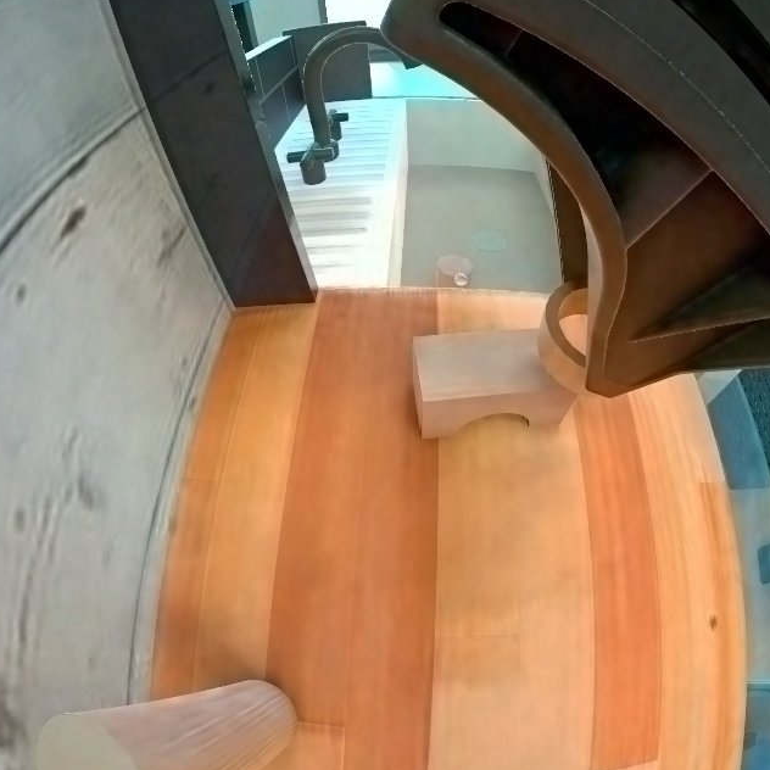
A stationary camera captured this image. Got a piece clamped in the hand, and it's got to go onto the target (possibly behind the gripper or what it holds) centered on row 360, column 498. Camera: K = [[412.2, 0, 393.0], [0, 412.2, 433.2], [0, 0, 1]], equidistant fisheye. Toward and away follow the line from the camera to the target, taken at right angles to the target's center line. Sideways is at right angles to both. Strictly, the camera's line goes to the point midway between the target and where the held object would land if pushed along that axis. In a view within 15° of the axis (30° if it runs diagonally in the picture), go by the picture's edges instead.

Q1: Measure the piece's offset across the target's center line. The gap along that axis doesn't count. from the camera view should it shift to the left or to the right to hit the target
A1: to the left
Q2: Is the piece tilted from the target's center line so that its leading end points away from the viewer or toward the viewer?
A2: Away
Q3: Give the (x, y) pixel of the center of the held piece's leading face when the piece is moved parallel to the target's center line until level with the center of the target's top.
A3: [579, 367]
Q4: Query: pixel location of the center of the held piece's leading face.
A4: [589, 348]
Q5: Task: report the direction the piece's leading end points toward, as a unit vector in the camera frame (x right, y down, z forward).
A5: [0.12, 0.37, 0.92]
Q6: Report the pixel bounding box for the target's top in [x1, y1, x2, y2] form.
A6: [411, 326, 583, 402]
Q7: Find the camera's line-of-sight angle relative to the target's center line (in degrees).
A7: 38
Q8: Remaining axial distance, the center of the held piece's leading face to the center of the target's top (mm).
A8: 11.7 mm
